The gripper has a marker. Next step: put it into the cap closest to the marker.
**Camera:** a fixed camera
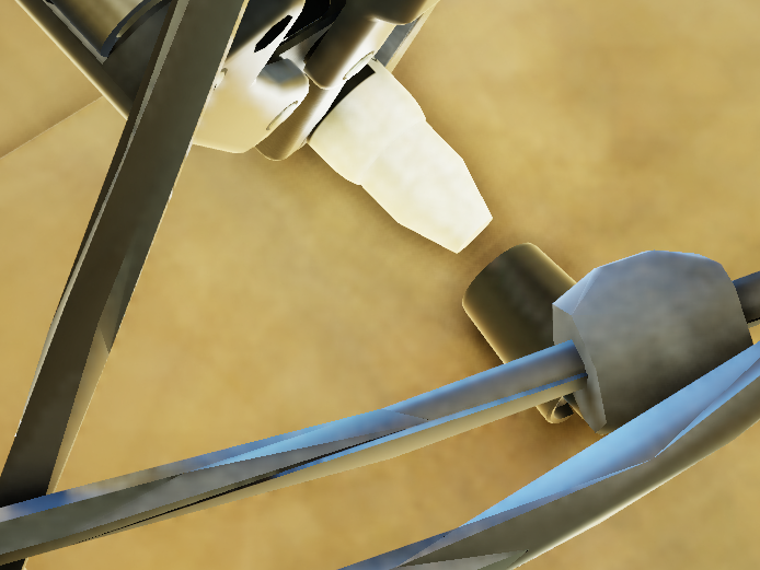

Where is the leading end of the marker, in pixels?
(474,235)
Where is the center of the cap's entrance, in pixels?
(499,277)
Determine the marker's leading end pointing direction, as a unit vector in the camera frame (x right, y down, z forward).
[0.70, 0.71, -0.04]
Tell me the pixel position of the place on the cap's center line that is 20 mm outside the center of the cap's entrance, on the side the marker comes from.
(421,190)
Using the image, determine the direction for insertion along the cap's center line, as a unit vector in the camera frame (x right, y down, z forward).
[0.64, 0.71, -0.29]
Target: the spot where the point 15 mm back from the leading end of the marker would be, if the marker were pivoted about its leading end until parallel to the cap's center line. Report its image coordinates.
(415,170)
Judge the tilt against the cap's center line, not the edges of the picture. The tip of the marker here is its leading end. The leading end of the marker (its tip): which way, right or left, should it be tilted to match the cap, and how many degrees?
Left, 2°
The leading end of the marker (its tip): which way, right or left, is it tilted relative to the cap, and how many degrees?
Right, 2°
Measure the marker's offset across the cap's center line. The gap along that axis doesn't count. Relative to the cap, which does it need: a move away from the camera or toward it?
away
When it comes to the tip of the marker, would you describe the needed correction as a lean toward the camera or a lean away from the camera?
Toward
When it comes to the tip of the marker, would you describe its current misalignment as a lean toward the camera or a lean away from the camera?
Away
